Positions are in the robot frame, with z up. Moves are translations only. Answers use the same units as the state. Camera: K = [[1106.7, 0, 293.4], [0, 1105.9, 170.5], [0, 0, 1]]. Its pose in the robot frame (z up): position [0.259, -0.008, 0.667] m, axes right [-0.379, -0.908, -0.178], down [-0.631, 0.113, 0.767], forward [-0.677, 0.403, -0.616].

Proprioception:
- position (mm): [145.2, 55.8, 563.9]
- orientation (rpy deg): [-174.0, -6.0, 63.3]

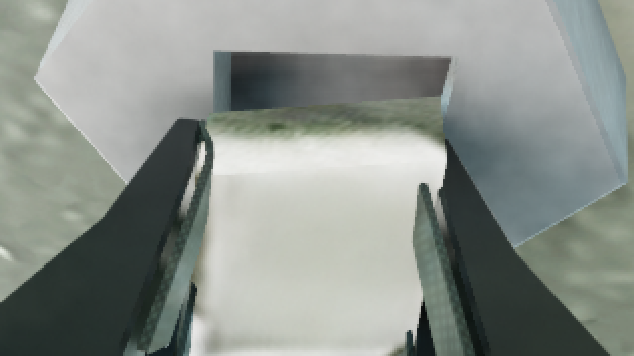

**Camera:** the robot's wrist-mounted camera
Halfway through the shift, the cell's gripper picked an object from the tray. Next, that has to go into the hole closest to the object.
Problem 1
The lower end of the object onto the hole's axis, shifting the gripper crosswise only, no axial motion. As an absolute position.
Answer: [145.5, 55.9, 563.9]
